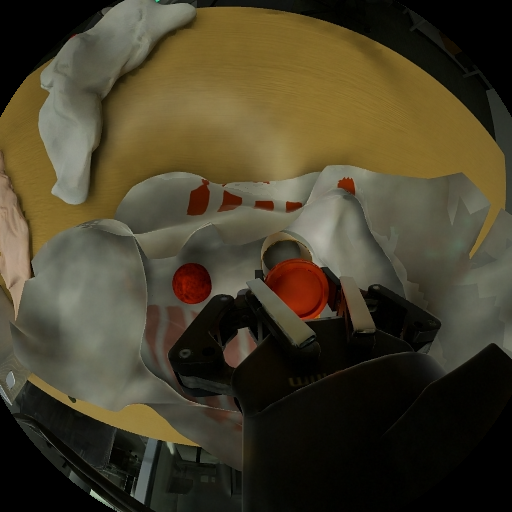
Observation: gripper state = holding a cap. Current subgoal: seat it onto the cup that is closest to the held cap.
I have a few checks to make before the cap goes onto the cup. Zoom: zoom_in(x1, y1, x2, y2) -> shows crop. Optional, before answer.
zoom_in(240, 220, 380, 360)
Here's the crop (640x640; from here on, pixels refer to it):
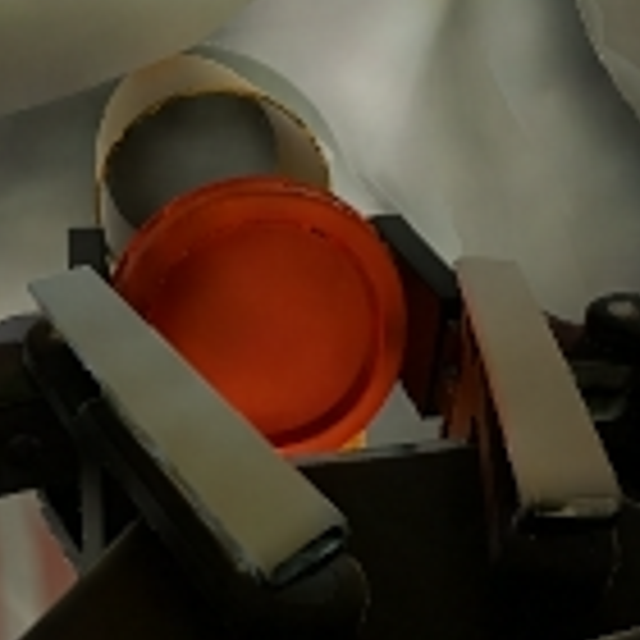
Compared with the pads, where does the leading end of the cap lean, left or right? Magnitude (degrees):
Left, 2 degrees
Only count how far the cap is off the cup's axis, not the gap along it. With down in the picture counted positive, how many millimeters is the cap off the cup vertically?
14.5 mm
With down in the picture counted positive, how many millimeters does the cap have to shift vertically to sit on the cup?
-14.5 mm
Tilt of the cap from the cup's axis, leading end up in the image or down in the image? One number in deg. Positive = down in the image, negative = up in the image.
7
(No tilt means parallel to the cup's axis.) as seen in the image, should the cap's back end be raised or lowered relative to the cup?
it should be lowered.
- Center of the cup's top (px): (217, 205)
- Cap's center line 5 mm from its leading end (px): (262, 336)
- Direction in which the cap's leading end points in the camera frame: [-0.04, -0.14, 0.99]
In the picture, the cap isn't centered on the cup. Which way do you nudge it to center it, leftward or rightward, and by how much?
Leftward, 2.5 mm
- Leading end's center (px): (255, 326)
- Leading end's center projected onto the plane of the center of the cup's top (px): (225, 277)
